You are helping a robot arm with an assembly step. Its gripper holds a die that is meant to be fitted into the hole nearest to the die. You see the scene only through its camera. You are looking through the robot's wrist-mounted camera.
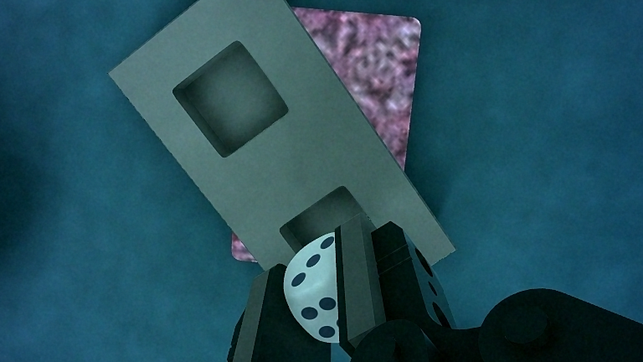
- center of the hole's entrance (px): (333, 238)
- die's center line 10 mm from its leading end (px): (335, 289)
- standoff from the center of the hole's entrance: 1.84 cm
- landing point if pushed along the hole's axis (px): (332, 237)
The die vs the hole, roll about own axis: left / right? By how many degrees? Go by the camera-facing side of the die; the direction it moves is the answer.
0 degrees
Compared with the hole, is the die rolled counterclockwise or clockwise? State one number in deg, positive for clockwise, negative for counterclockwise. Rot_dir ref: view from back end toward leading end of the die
0
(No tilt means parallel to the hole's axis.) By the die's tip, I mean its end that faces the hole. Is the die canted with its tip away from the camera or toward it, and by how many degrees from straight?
Tip toward the camera, 14°
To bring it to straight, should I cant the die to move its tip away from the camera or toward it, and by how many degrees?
Tip away from the camera, 14°
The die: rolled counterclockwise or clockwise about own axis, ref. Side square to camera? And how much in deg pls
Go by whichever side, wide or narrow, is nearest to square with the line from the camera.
31 degrees counterclockwise
